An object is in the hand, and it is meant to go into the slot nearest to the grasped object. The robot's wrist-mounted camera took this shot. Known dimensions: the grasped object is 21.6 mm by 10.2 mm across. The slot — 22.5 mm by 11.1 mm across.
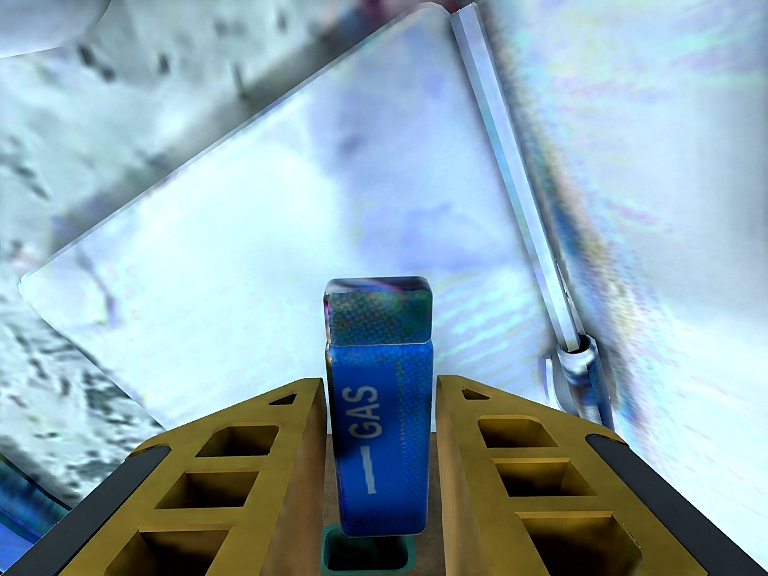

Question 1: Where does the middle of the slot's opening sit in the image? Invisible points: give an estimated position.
[366, 547]

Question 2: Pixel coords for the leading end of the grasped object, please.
[383, 522]

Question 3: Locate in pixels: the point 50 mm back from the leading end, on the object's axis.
[379, 357]

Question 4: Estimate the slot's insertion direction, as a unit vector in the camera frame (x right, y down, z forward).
[0.00, 0.86, 0.50]

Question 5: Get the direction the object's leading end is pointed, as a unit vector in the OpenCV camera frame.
[0.02, 0.91, 0.41]

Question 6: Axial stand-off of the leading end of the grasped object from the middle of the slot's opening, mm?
11.8 mm

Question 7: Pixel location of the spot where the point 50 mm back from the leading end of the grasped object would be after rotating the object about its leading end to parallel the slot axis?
[383, 373]

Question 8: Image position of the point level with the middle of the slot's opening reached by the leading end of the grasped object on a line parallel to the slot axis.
[383, 547]

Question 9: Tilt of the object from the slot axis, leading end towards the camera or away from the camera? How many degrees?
towards, 6 deg

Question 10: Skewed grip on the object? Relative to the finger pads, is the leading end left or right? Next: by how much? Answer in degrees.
0 deg

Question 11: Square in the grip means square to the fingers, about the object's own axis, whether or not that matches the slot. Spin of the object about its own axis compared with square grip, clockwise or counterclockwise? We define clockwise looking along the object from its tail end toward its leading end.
counterclockwise
